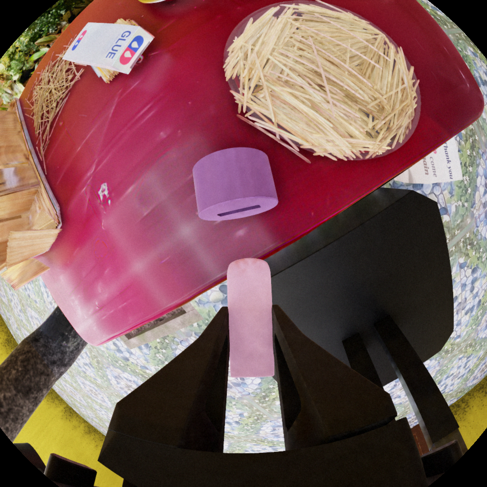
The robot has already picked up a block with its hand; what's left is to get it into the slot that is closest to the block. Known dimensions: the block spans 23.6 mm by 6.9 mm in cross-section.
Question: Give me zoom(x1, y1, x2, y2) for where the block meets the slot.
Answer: zoom(130, 140, 380, 390)
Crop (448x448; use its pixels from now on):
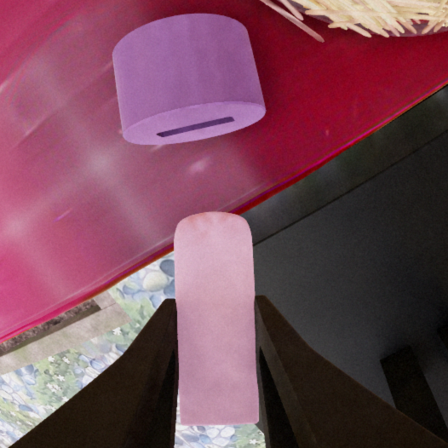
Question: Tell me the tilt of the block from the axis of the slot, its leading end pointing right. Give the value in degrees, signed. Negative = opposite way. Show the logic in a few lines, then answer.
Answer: Leading end at (211, 213)
50 mm back along its center line: (218, 374)
If it were straight, that would be at (238, 361)
The difference has a component of 21.6 px left
At about 3.19 px/mm, that's 21.6 / 3.19 = 6.8 mm
Its rear end leans asin(6.8 / 50) = 8° that way, so its leading end points right
So: 8
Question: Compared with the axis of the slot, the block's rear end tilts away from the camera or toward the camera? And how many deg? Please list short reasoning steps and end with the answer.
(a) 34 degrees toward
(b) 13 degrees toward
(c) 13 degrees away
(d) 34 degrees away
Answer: If it were straight, the block would be seen about 91° from end-on
It's seen about 78° from end-on
Its rear end leans 91 - 78 = 13° toward the camera, so its leading end points away from the camera
So: b
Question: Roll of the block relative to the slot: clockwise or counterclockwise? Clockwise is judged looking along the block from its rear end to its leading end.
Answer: Clockwise
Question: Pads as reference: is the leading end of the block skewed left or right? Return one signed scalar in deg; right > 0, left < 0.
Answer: 0
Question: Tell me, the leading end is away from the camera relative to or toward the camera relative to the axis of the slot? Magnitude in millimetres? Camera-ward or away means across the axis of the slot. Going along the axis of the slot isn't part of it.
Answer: 2.7 mm away
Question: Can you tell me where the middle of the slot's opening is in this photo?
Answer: (195, 127)
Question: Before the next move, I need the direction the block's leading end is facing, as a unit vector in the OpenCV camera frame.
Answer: [-0.04, -0.96, 0.27]
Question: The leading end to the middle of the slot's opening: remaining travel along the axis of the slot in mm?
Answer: 27.1 mm
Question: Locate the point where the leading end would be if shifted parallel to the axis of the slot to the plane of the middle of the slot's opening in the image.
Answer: (196, 128)
